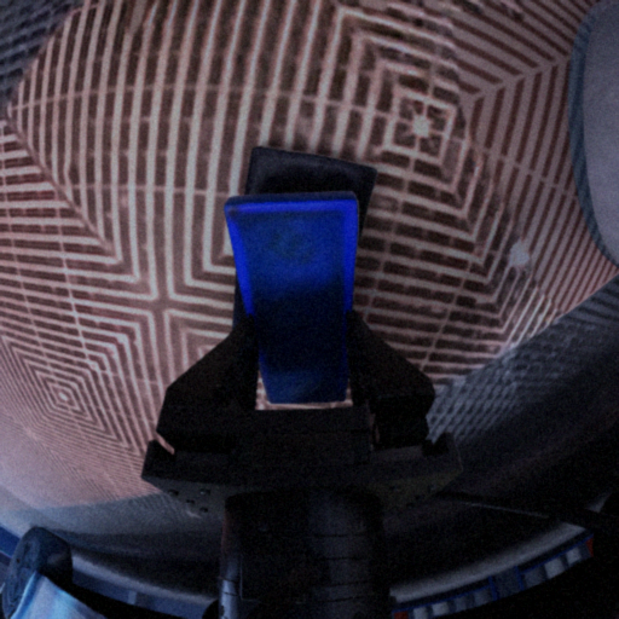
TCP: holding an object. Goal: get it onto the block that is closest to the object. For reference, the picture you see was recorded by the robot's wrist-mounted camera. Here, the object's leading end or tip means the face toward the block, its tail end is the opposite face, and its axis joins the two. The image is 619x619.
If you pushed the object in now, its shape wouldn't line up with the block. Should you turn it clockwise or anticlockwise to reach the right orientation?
Turn it clockwise.

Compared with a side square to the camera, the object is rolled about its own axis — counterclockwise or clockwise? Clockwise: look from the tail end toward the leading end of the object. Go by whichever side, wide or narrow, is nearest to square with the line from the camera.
counterclockwise

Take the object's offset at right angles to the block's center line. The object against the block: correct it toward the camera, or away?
toward the camera

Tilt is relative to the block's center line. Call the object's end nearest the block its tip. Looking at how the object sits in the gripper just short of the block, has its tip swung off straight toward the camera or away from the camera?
Its tip has swung 9° toward the camera.

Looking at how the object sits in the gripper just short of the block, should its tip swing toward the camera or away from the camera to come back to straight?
Its tip should swing 9° away from the camera.
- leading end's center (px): (300,316)
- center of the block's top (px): (291,283)
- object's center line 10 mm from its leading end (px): (300,329)
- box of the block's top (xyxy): [230, 146, 379, 379]
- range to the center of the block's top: 17.6 cm
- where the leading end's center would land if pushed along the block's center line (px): (300,304)
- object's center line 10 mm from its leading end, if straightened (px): (300,327)
